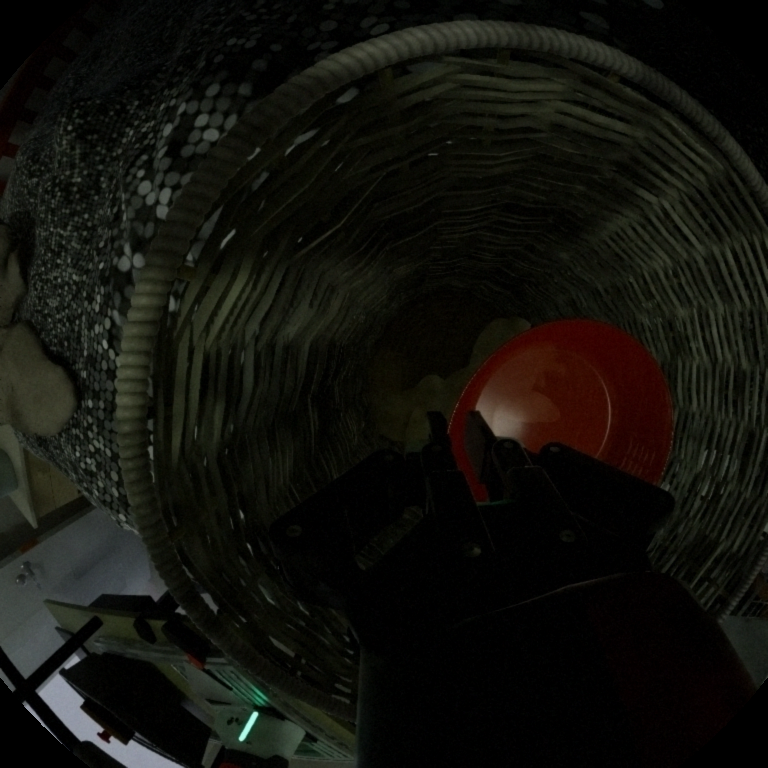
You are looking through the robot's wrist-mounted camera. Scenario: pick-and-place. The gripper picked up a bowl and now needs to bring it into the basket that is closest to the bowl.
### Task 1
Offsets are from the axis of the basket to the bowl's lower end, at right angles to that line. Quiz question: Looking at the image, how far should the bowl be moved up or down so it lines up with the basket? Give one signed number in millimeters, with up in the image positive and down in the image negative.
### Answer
-2.8 mm
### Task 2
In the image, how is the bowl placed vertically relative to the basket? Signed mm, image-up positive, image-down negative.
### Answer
+2.8 mm
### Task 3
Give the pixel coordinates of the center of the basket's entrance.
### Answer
x=495, y=413
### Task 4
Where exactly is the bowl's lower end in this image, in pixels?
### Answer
x=544, y=424
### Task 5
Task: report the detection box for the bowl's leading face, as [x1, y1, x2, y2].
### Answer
[466, 343, 612, 495]
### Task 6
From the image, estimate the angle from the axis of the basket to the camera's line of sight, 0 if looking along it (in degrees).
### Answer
19 degrees
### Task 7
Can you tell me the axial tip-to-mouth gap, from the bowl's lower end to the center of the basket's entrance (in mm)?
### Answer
35.3 mm
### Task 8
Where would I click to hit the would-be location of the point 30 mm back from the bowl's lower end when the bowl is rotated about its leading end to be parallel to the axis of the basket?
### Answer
x=563, y=441
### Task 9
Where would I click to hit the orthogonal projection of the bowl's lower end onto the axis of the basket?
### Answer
x=508, y=428
